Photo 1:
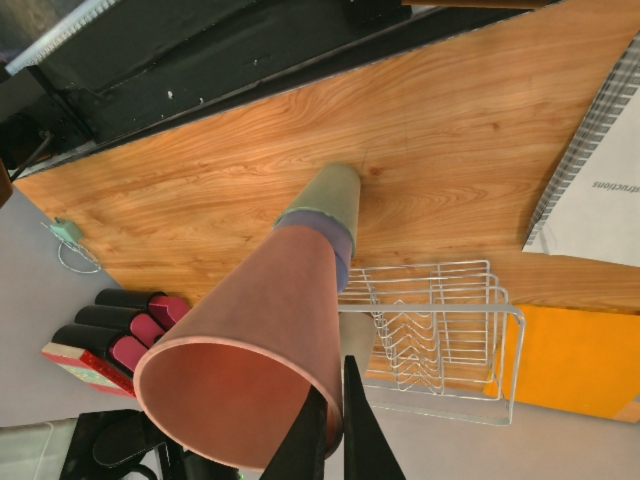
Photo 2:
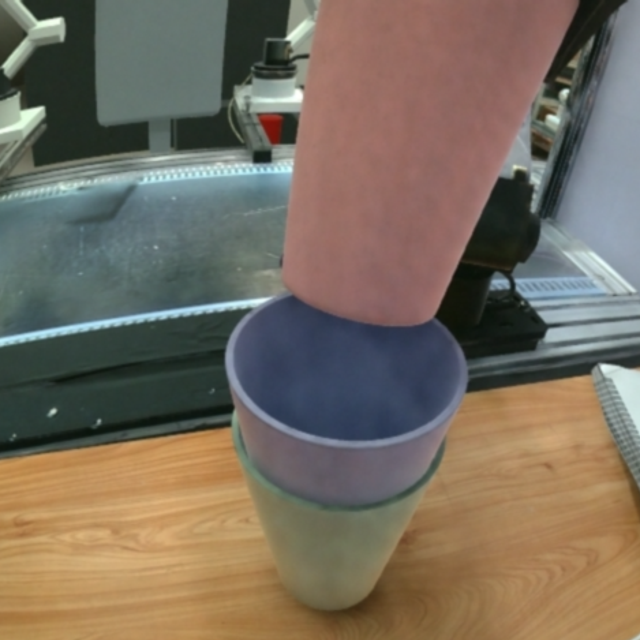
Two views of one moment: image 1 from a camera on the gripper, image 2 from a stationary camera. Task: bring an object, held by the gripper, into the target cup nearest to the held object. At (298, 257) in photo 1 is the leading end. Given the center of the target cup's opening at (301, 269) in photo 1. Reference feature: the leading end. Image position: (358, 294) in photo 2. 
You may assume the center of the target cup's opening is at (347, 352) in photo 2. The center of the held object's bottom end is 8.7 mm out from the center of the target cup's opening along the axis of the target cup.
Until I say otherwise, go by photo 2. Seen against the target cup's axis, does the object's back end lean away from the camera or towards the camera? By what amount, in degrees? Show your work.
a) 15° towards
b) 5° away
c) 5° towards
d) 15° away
If it were straight, the object would be seen about 57° from end-on
It's seen about 72° from end-on
Its back end leans 72 - 57 = 15° away from the camera, so its leading end points towards the camera
Final answer: d
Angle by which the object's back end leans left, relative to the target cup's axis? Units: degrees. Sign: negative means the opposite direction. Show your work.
Leading end at (358, 294)
50 mm back along its center line: (393, 168)
If it were straight, that would be at (376, 172)
The difference has a component of 17.0 px right
At about 2.88 px/mm, that's 17.0 / 2.88 = 5.9 mm
Its back end leans asin(5.9 / 50) = 7° that way, so its leading end points left
Final answer: -7
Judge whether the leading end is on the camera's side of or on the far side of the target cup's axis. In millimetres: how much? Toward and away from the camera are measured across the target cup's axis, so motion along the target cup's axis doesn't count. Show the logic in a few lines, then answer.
Photo 2: leading end at (358, 294), target cup at (347, 352)
Photo 1: leading end at (298, 257), target cup at (301, 269)
Let g be the gap along the axis, d the offset away from photo 2's camera, and s the offset to the right in photo 2
s ≈ 1.2 mm
In photo 2 it looks 22.7 mm out along the axis: 0.77 g + 0.64 d = 22.7
In photo 1 it looks -8.7 mm out along the axis: 0.77 g - 0.61 d - 0.18 s = -8.7
Solving: g = 8.7 mm, d = 24.9 mm
Final answer: Far side, 24.9 mm
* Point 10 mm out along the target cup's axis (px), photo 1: (297, 277)
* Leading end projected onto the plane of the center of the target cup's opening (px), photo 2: (355, 312)
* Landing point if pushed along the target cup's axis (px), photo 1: (302, 250)
